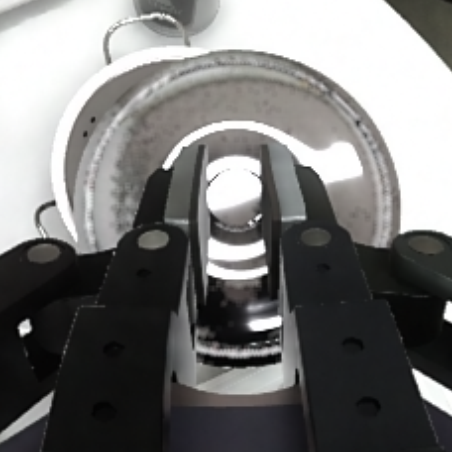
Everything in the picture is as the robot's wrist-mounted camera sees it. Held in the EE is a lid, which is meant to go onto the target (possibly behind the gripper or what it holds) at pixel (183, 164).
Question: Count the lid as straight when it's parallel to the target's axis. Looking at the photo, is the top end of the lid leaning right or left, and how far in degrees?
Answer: Left, 10°

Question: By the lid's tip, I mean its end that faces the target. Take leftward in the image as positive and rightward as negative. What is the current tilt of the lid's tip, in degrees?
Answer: -10°

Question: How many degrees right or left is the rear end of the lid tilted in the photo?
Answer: 10° left.

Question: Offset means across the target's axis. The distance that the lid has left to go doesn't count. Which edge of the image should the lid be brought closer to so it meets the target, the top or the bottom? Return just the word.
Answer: top

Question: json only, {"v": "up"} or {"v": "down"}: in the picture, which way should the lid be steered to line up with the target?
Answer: {"v": "up"}

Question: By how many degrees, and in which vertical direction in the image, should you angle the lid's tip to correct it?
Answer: 4° down

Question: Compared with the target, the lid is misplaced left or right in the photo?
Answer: Right

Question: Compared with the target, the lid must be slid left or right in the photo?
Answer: Left

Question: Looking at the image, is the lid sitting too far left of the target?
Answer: No
